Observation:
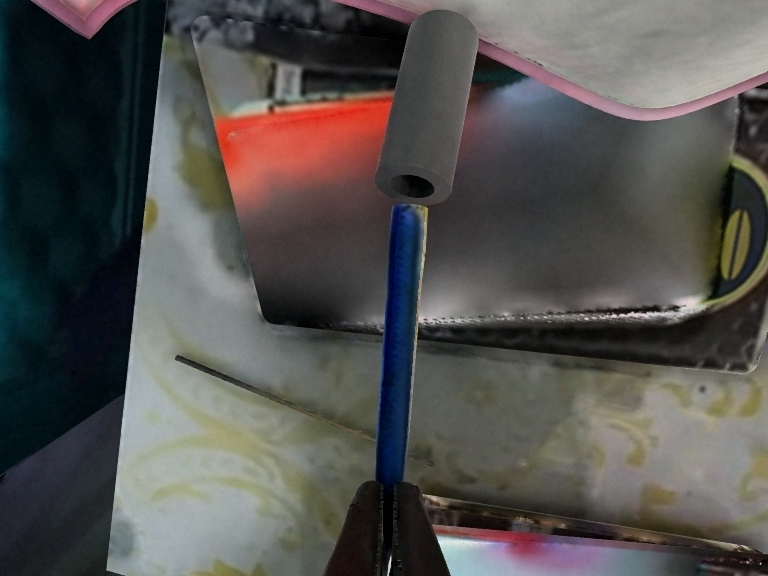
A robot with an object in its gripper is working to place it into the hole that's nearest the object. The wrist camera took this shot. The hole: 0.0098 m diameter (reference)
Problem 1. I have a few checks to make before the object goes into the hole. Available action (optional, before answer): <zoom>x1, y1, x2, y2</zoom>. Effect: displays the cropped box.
<zoom>300, 140, 520, 360</zoom>
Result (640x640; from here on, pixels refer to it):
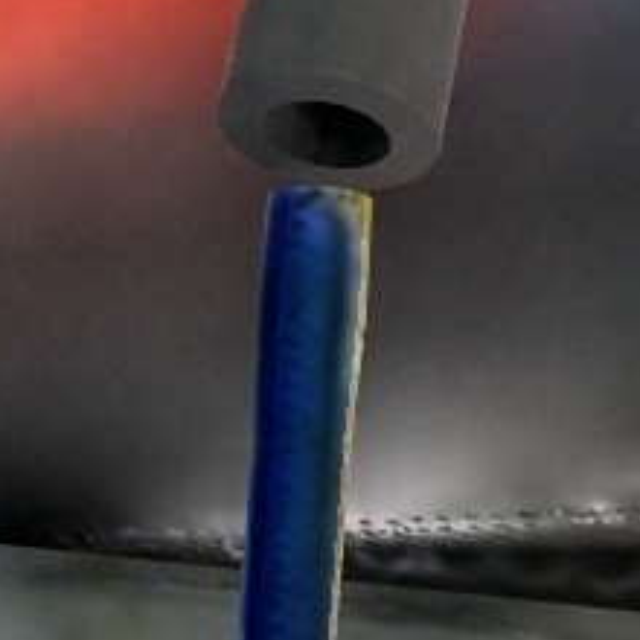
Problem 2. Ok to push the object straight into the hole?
Not yet. Tilt the object's rear end 7 deg left and 13 deg closer to the camera, pivoting on its leading end. Move the object 2 mm closer to the camera. Then guide it straight in.
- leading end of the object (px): (320, 197)
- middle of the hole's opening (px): (326, 136)
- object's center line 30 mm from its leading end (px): (289, 593)
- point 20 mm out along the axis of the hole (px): (274, 384)
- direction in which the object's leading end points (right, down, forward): [0.08, -1.00, 0.04]
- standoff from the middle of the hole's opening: 4 mm
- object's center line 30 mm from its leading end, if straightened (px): (239, 582)
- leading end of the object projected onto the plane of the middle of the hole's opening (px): (330, 149)
